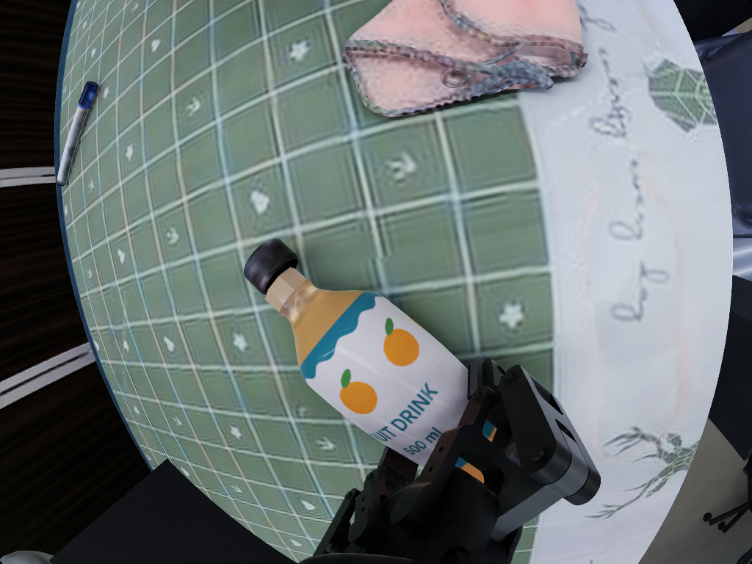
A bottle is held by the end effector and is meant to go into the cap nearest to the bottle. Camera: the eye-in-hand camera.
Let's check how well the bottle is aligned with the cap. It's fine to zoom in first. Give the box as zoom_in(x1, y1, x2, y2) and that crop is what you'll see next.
zoom_in(260, 230, 420, 390)
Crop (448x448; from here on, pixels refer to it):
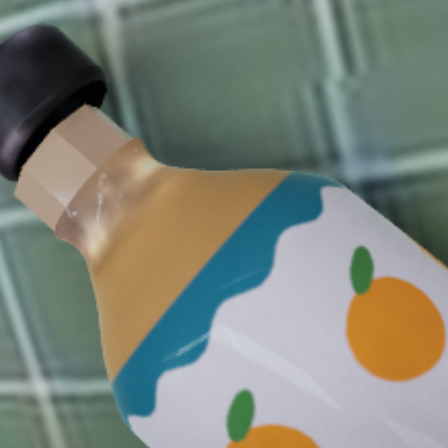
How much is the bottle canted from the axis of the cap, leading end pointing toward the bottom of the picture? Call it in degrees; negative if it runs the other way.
1
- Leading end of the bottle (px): (56, 150)
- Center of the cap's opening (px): (61, 129)
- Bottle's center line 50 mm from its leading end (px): (245, 315)
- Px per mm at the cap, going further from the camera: 1.4
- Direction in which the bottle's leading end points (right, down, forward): [-0.77, -0.64, 0.05]
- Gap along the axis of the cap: 2.1 mm
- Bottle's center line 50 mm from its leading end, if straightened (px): (242, 318)
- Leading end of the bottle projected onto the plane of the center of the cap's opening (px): (48, 143)
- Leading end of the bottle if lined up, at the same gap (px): (68, 136)
